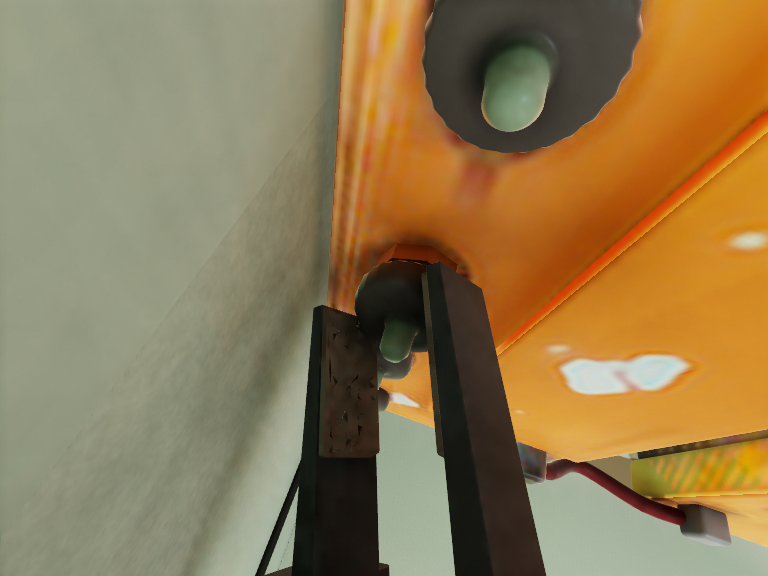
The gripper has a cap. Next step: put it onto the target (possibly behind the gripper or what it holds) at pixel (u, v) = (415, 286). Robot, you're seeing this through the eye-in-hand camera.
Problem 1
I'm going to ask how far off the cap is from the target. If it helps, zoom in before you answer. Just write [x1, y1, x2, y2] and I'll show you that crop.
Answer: [340, 190, 550, 400]
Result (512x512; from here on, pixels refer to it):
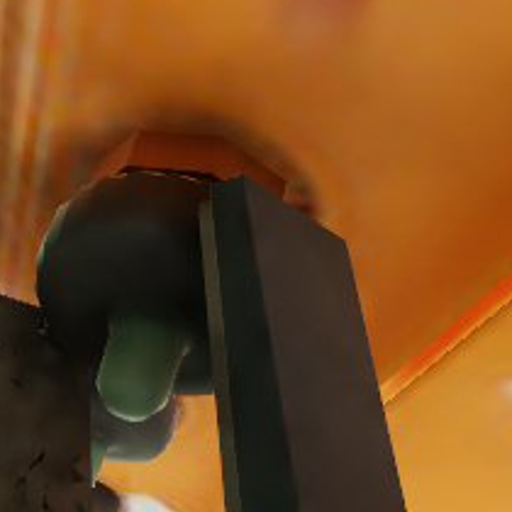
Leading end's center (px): [170, 266]
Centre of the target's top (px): [182, 234]
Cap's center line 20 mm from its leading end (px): [135, 377]
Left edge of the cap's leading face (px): [49, 229]
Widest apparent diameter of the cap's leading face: 256 px
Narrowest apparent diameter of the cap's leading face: 175 px
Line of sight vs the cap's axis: 47°
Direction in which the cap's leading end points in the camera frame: [0.27, -0.67, 0.69]
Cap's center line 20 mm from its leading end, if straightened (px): [131, 391]
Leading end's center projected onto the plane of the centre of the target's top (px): [180, 233]
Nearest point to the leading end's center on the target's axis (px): [172, 267]
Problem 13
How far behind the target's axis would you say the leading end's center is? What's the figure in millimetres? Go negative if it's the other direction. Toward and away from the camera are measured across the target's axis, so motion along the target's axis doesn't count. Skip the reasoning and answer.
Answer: -0.1
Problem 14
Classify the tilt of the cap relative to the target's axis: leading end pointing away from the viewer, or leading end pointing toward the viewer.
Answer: Away
